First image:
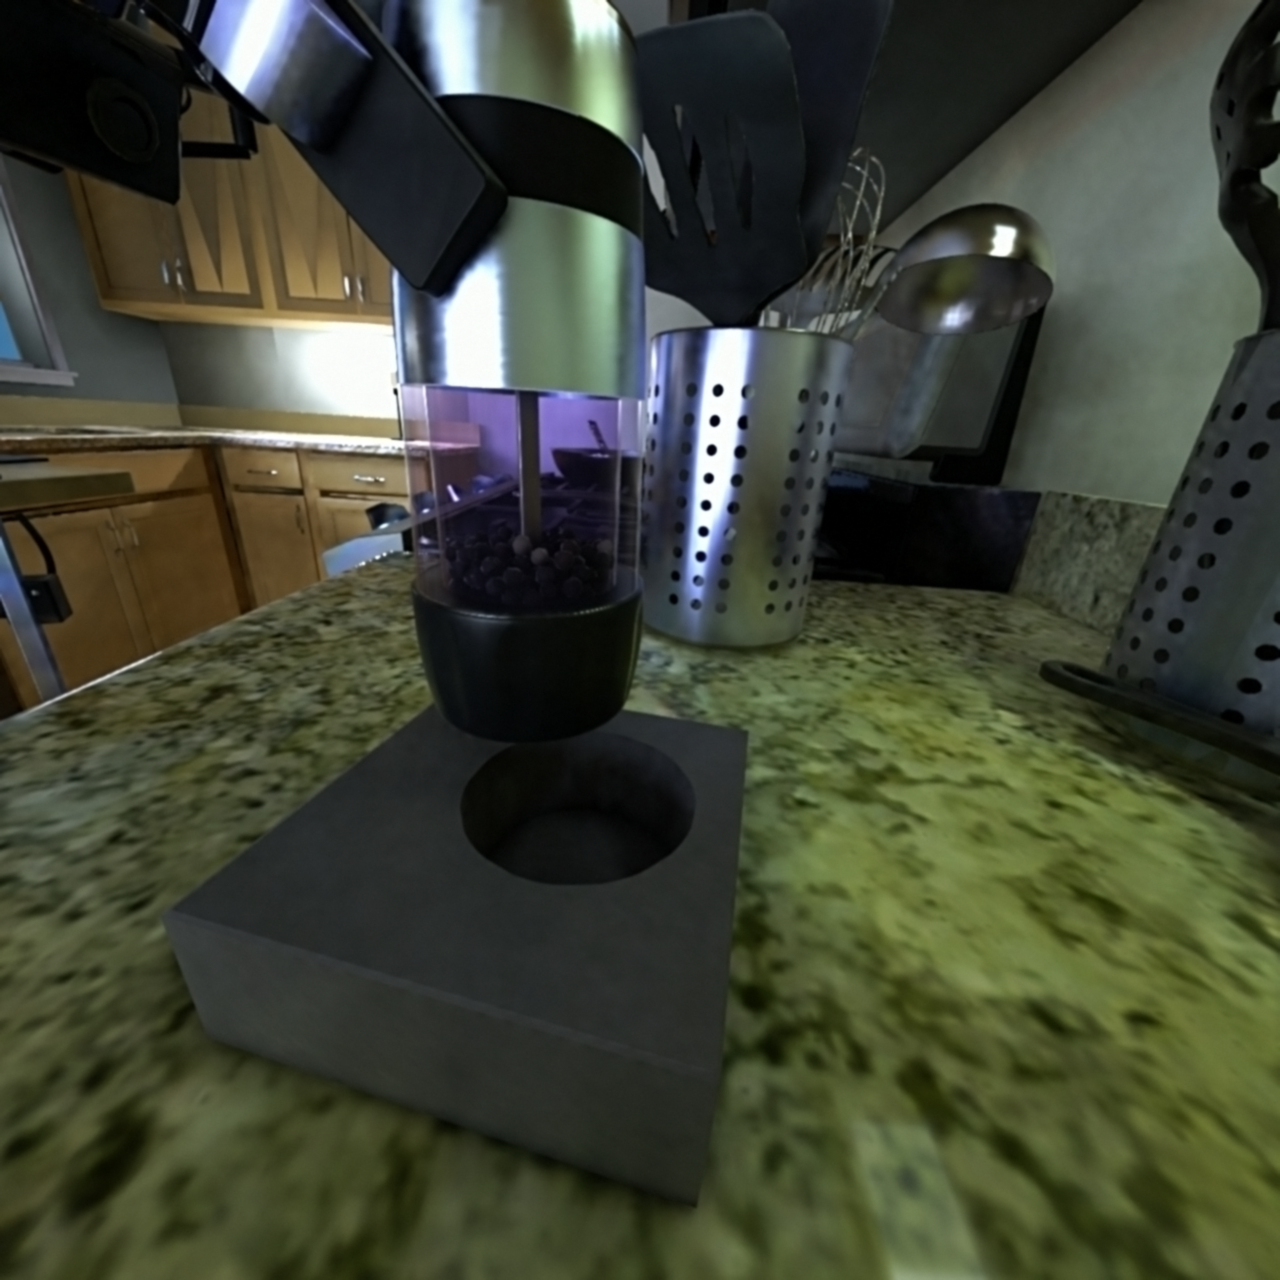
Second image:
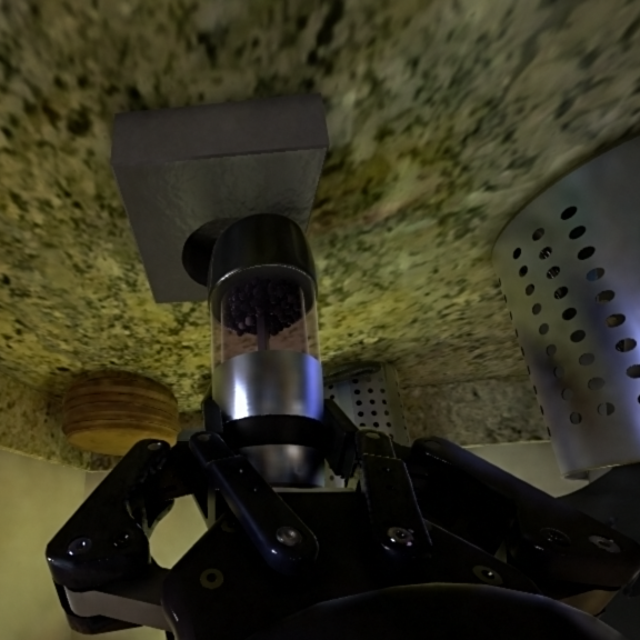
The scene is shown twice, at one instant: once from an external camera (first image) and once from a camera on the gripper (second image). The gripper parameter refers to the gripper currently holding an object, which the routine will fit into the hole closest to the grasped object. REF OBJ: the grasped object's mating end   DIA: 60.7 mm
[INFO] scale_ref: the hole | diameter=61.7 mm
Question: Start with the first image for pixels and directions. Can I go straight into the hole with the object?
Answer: Not yet. Shift the object 12.7 mm to the right and 24.0 mm toward the viewer. Then guide it straight in.
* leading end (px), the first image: (535, 694)
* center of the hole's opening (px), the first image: (581, 792)
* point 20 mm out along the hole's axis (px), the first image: (582, 728)
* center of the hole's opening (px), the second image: (227, 258)
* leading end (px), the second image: (258, 252)
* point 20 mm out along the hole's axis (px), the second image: (228, 283)
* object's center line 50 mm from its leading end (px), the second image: (262, 326)
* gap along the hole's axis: 17.1 mm
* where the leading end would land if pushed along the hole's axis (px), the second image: (257, 230)
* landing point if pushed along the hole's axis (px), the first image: (536, 743)
